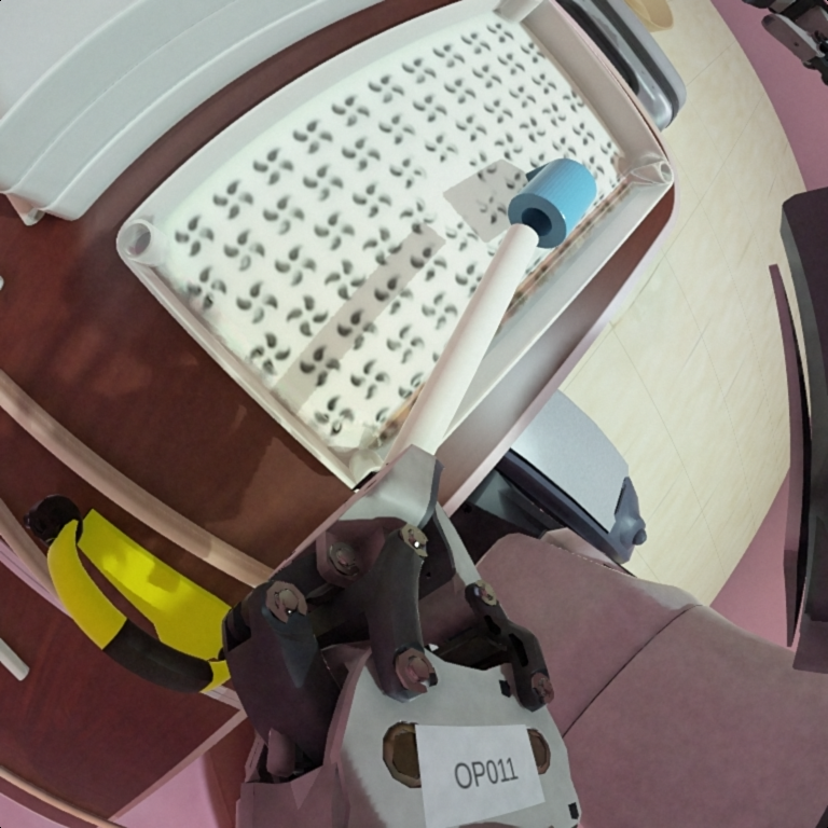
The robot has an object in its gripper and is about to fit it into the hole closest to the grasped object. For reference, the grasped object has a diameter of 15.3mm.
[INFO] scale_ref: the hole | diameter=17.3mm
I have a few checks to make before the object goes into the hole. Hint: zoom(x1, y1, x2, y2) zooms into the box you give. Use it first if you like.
zoom(430, 160, 580, 310)
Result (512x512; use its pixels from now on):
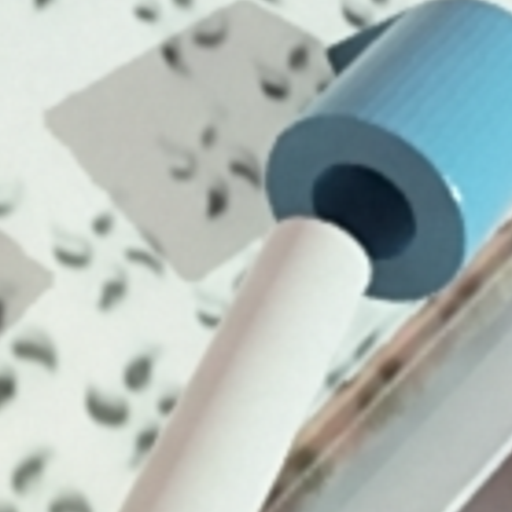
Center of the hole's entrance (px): (363, 212)
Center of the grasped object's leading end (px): (317, 258)
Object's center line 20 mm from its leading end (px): (267, 357)
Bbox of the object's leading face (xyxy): [266, 217, 369, 297]
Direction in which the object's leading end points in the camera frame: [0.46, -0.87, 0.20]
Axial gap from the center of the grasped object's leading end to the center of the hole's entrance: 17.9 mm
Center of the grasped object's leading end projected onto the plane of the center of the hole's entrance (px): (371, 196)
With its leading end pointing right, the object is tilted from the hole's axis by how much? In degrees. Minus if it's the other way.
-10
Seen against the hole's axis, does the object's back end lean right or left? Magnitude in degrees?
10 deg right
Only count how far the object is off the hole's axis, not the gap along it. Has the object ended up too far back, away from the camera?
No
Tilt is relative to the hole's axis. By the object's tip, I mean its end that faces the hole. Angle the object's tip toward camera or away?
away
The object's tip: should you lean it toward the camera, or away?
away
